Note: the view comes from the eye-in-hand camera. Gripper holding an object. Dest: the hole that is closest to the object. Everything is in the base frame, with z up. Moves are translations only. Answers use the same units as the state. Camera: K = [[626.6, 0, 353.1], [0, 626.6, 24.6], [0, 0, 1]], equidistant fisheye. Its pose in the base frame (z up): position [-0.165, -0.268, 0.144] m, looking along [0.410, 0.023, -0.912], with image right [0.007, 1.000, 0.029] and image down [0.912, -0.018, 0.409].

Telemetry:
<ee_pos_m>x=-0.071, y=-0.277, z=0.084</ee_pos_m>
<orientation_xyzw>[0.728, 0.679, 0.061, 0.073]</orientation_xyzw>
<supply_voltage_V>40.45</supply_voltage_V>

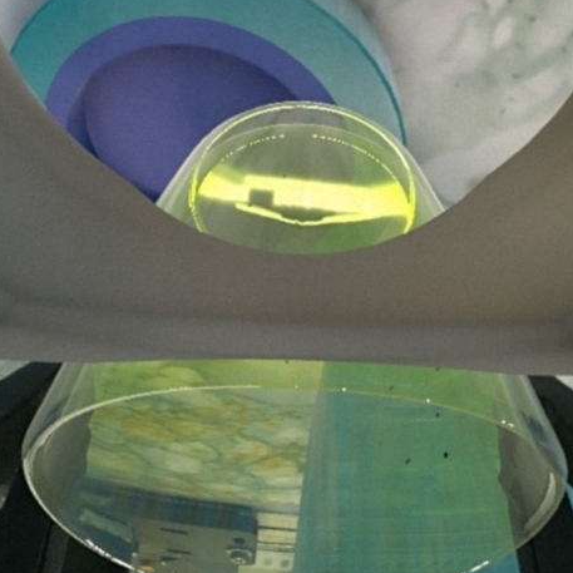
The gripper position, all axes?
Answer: x=-0.071, y=-0.277, z=0.084

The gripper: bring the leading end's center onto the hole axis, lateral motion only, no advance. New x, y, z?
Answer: x=-0.079, y=-0.302, z=0.084

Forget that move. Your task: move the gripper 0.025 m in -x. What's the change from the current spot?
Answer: x=-0.025, y=0.000, z=0.000
